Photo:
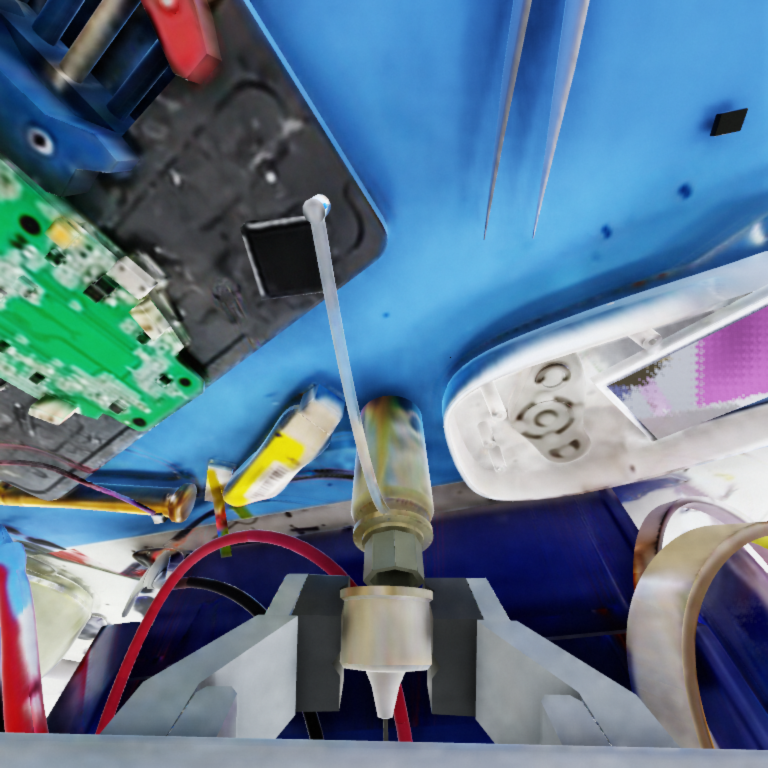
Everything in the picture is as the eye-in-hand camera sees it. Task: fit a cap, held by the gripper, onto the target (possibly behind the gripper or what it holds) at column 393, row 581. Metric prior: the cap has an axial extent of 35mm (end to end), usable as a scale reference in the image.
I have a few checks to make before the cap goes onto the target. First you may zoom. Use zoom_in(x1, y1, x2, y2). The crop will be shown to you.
zoom_in(240, 508, 500, 768)
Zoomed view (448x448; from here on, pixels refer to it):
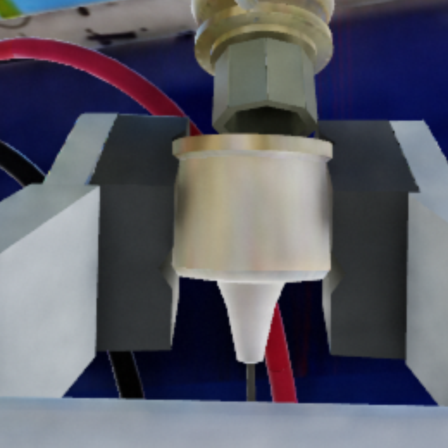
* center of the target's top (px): (265, 126)
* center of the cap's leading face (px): (252, 144)
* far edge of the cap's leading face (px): (253, 153)
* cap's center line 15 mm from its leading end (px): (250, 306)
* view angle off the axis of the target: 66°
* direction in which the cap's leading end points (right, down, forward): [0.02, -0.79, 0.61]
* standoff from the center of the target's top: 3.0 mm
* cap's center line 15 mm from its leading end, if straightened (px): (252, 302)
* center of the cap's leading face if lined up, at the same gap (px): (265, 151)
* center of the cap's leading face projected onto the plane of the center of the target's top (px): (252, 119)
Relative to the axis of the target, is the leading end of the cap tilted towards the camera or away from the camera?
towards
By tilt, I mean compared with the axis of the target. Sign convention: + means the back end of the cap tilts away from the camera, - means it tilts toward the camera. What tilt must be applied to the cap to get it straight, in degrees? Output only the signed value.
-17
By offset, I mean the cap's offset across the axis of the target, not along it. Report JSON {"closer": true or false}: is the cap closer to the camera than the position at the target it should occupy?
{"closer": true}
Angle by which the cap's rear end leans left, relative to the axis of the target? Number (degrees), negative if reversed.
1
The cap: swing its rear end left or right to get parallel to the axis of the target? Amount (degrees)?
1° right
